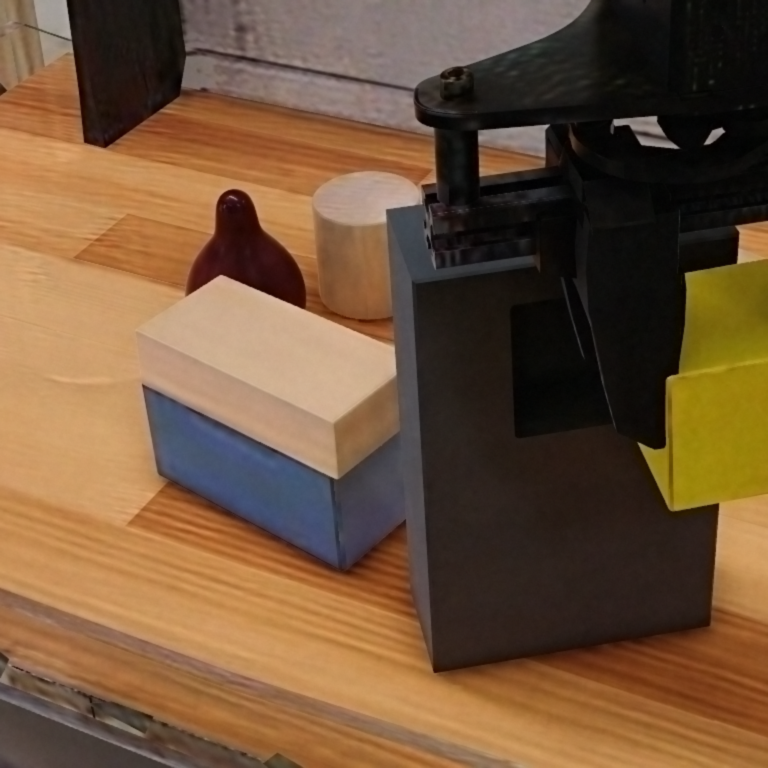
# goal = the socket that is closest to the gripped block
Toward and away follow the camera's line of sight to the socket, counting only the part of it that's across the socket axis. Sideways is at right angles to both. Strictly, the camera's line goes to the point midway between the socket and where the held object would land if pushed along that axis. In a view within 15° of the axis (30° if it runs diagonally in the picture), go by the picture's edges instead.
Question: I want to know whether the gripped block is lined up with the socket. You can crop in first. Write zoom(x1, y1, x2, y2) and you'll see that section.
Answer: zoom(338, 120, 768, 550)
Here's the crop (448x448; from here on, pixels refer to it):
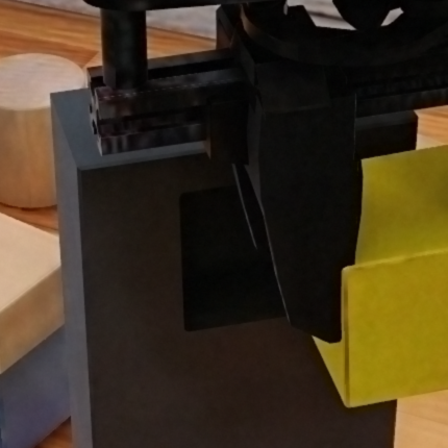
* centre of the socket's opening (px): [259, 253]
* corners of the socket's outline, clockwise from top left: [179, 193], [340, 169], [334, 309], [181, 332]
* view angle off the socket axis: 38°
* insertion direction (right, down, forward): [-0.18, -0.57, 0.80]
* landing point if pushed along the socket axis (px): [362, 213]
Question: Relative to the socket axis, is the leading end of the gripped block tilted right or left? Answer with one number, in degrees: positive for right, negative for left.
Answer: 1
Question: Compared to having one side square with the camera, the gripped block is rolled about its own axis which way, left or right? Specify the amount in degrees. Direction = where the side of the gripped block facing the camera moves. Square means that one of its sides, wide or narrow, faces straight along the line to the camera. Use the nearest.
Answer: 24° right
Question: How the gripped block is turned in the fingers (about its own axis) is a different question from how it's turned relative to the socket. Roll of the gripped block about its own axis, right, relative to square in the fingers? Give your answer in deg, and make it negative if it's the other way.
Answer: -2
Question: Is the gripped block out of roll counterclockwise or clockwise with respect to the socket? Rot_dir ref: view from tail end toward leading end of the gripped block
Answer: counterclockwise
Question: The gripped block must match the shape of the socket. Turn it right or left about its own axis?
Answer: right
